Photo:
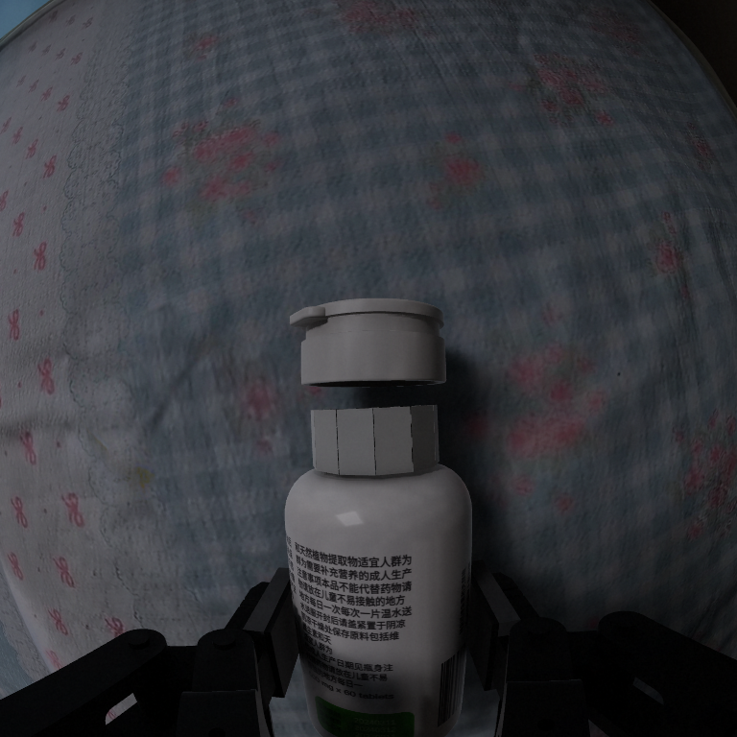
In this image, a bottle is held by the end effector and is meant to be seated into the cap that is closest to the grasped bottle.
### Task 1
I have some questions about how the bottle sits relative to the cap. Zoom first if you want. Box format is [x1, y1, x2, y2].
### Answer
[160, 270, 600, 710]
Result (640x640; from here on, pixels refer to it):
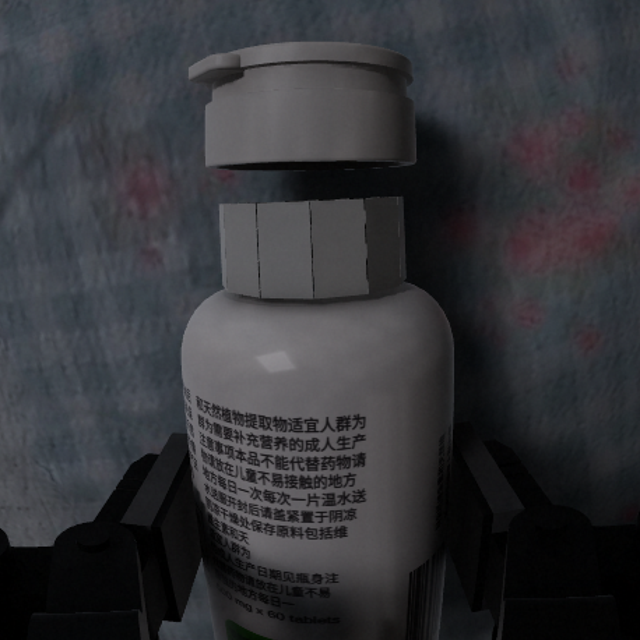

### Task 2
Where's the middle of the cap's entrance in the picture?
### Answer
[311, 166]

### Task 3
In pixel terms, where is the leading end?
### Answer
[310, 200]

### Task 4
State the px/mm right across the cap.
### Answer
5.5

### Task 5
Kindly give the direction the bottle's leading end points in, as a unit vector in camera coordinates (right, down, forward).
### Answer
[-0.04, -0.99, 0.10]

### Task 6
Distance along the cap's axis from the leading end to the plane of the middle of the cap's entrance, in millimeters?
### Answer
6.1 mm

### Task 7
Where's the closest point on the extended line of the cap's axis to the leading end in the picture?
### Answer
[311, 200]

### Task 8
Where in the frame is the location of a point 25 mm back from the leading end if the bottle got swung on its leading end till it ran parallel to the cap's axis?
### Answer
[313, 338]

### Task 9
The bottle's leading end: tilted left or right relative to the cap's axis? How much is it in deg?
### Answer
1.1° left

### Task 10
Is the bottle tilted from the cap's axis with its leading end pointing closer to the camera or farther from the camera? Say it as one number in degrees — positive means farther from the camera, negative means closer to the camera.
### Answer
0.6

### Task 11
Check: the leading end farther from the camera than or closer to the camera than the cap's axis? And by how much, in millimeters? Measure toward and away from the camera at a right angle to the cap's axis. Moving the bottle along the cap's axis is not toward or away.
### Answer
Hard to tell from this view: somewhere between 20.0 mm closer and 3.0 mm farther. I'd look again from closer, or from another side.
